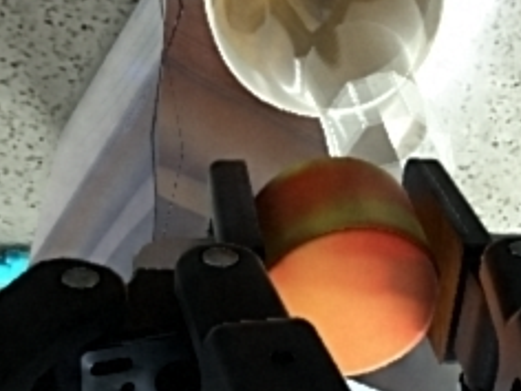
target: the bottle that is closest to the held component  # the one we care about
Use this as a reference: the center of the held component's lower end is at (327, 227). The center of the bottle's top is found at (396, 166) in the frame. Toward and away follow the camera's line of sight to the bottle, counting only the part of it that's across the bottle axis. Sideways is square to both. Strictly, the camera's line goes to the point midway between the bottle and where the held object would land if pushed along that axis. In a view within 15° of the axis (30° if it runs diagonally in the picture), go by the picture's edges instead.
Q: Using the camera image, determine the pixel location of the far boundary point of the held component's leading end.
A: (349, 289)
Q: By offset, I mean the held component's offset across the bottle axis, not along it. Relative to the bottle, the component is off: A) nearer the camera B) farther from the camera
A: A
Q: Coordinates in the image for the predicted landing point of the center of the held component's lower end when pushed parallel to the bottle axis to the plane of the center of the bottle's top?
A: (312, 163)
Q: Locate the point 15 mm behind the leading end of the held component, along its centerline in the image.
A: (340, 278)
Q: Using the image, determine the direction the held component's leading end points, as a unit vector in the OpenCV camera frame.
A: [0.02, -0.38, 0.92]
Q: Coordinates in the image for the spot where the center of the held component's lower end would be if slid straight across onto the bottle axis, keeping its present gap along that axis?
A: (420, 229)
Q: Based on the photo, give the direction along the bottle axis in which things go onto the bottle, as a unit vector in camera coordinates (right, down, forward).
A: [0.03, -0.37, 0.93]
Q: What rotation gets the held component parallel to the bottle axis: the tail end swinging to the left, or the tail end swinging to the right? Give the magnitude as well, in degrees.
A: 0°
